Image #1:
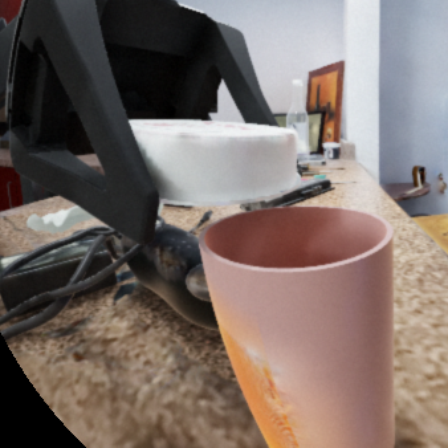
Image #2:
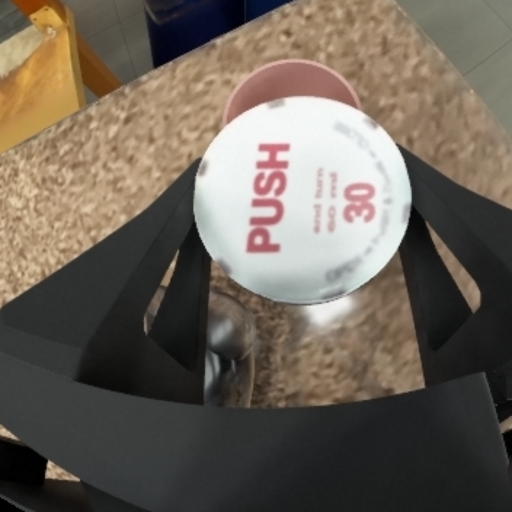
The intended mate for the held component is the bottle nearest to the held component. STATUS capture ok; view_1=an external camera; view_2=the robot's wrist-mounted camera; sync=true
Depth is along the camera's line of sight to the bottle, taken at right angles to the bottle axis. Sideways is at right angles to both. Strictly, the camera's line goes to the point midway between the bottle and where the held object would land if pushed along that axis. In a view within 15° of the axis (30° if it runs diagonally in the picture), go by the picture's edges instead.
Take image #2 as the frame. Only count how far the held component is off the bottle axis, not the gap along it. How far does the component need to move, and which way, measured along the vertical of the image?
30.7 mm toward the top

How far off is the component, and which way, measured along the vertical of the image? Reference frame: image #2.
30.7 mm toward the bottom

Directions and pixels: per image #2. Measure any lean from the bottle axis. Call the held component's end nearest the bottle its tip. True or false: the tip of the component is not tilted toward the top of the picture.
True

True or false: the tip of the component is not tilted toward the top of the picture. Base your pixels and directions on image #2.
True

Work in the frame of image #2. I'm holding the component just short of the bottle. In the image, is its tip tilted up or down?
Down

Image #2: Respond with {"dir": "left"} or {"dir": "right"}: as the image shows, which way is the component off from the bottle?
{"dir": "right"}
